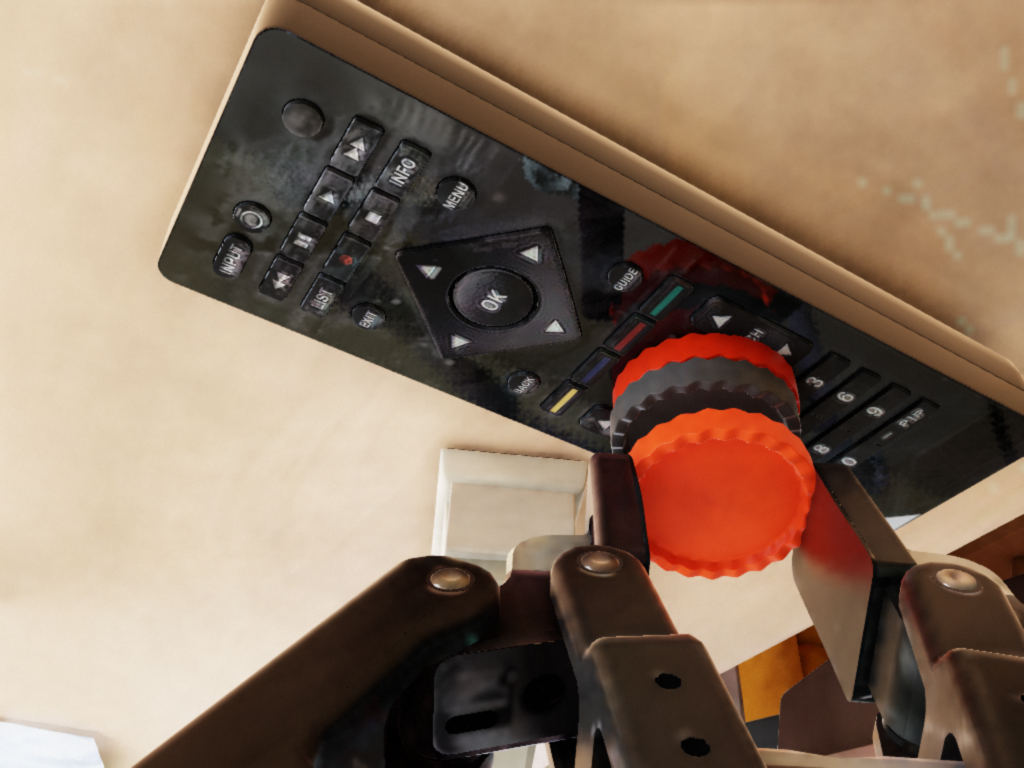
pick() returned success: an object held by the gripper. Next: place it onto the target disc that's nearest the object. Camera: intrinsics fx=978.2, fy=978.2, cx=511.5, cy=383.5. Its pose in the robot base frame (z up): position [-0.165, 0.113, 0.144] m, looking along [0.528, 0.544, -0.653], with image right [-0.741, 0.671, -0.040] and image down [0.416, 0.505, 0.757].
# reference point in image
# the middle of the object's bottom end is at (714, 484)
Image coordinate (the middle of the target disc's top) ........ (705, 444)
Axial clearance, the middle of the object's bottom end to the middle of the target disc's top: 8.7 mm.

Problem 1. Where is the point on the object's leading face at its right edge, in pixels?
(813, 472)
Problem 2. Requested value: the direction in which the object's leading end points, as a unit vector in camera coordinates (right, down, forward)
[0.05, -0.58, 0.82]
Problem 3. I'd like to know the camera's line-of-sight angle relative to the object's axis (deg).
42°
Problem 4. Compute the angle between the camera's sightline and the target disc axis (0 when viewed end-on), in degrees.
53°
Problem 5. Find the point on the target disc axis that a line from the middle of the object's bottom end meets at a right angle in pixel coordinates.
(709, 485)
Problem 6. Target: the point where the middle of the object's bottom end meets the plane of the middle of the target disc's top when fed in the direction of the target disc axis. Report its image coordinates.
(709, 443)
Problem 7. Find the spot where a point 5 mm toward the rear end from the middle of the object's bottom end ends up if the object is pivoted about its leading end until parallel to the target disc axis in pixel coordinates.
(716, 509)
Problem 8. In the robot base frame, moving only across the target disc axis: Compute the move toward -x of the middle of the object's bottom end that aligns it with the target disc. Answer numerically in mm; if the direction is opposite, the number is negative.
-1
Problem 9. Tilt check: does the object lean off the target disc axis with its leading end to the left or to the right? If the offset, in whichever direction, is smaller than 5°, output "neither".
neither
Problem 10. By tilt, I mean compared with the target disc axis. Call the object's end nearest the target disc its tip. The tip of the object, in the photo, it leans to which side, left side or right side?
left
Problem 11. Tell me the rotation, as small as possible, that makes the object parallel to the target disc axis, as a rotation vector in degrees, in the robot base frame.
[-11, 9, 0]
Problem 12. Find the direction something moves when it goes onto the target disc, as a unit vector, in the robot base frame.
[0.00, 0.00, -1.00]
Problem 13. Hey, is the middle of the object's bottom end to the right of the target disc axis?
Yes
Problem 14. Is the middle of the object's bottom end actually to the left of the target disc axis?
No
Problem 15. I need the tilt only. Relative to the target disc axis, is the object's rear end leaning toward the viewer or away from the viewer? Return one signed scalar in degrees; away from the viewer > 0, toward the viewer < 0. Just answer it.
-14
